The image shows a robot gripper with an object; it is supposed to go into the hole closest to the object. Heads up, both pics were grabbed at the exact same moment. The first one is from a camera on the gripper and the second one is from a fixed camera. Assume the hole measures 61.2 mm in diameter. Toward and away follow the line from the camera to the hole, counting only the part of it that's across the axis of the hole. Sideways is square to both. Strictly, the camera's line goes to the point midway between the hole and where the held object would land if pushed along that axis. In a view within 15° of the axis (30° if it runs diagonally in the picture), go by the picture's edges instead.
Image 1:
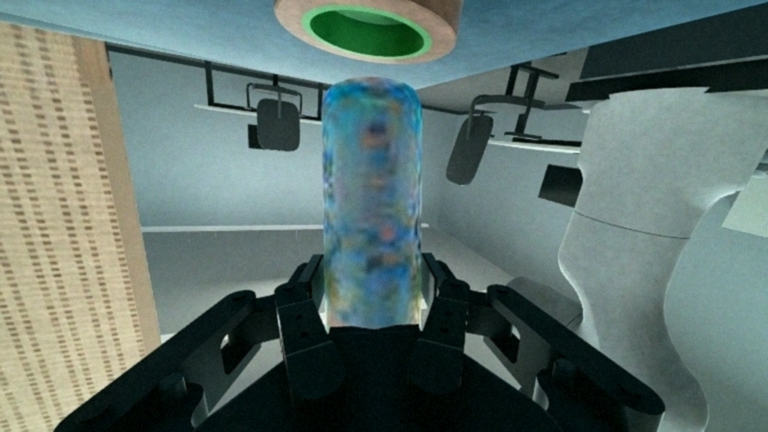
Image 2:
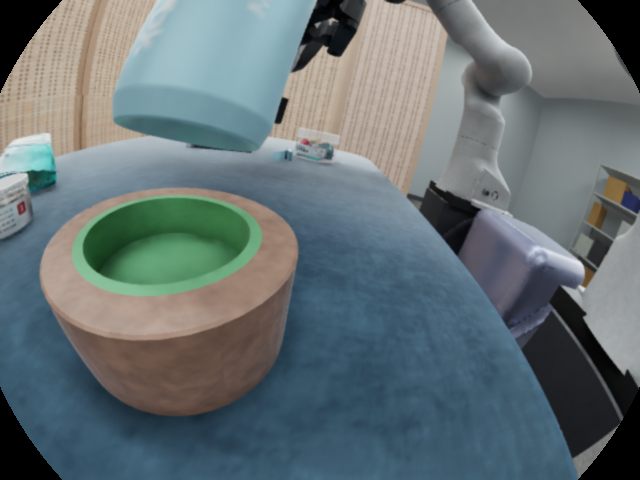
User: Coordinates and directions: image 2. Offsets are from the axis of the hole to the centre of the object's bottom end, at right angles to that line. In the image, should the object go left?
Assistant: Yes
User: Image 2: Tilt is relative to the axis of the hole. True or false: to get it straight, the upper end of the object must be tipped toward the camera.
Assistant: True
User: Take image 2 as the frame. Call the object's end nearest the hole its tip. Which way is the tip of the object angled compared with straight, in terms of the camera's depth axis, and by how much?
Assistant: Toward the camera, 12°
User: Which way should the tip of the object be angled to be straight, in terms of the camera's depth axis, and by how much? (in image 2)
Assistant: Away from the camera, 12°
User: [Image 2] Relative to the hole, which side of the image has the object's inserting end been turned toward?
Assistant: Left
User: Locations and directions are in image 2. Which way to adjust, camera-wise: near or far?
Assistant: Near.
